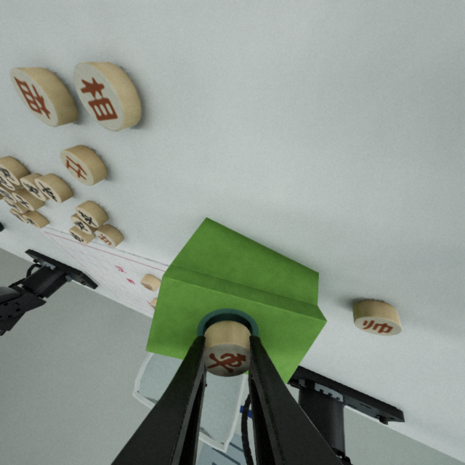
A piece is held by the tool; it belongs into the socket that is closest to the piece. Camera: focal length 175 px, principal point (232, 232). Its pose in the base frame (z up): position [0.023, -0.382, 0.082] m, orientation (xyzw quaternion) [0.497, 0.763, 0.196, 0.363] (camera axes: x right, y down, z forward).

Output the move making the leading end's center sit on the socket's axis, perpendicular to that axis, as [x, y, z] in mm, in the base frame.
[0.8, 0.4, 0.4]
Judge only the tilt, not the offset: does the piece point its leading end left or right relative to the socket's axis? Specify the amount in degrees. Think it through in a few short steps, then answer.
Leading end at (227, 336)
10 mm back along its center line: (227, 356)
If it were straight, that would be at (227, 355)
The difference has a component of 0.3 px right
At about 2.11 px/mm, that's 0.3 / 2.11 = 0.1 mm
Its back end leans asin(0.1 / 10) = 1° that way, so its leading end points left
Answer: 1° left
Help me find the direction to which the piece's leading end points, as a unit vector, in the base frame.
[0.45, -0.23, -0.86]
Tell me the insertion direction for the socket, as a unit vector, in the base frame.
[0.50, -0.19, -0.84]
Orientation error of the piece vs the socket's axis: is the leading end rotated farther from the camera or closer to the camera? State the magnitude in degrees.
4° closer
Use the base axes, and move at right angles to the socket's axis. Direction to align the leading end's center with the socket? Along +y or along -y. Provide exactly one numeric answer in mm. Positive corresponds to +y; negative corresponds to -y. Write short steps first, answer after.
Move right ≈ 0.0 mm, along [-0.21, 0.92, -0.34]
Move farther from the camera ≈ 1.0 mm, along [0.84, 0.35, 0.42]
y: 0.0 × 0.92 + 1.0 × 0.35 = 0.4 mm
Answer: +0.4
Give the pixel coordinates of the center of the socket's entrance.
(227, 333)
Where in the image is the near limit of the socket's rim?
(228, 313)
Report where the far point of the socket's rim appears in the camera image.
(227, 351)
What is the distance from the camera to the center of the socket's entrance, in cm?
11.0 cm
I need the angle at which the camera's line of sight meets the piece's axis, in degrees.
54
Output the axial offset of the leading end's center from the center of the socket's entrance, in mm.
2.8
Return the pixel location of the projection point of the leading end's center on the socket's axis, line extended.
(227, 337)
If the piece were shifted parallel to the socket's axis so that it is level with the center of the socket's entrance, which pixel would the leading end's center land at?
(227, 331)
